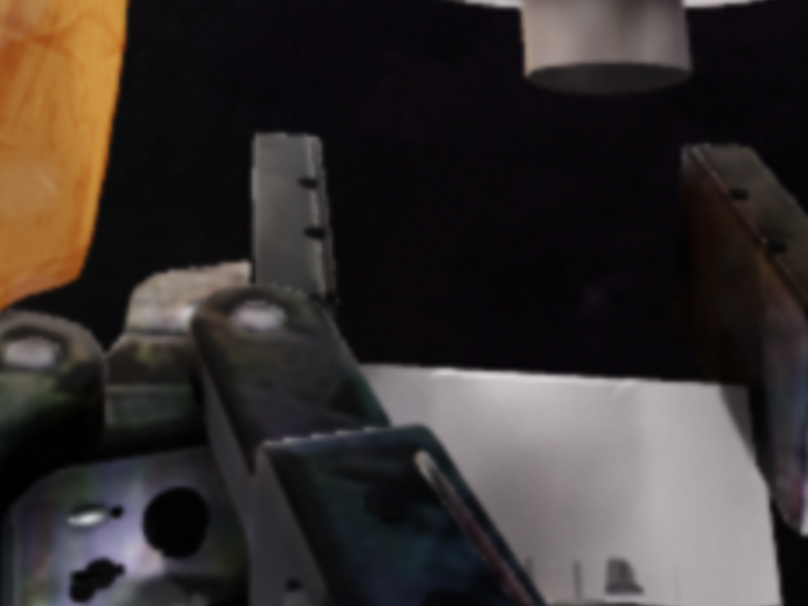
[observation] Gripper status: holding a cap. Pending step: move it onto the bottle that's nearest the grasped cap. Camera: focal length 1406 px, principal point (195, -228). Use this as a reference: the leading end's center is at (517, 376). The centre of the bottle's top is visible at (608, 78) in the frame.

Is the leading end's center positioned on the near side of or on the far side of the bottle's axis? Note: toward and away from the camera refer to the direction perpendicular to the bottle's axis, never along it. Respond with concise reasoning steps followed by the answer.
Leading end at (517, 376), bottle at (608, 78)
Gap along the axis ≈ 31.3 mm
Pushed straight on, it lands at (500, 73)
Its miss has a component of 7.5 px to the near side
Scale that way ≈ 1.77 px/mm
Offset = 7.5 / 1.77 = 4.2 mm
So: Near side
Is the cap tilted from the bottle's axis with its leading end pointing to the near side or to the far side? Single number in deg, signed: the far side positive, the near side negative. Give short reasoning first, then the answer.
If it were straight, the cap would be seen about 90° from end-on
It's seen about 88° from end-on
Its back end leans 90 - 88 = 2° to the near side, so its leading end points to the far side
So: +2
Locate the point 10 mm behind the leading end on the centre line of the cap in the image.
(521, 484)
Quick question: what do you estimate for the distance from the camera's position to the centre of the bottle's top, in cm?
16.9 cm
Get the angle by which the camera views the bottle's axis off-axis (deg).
79
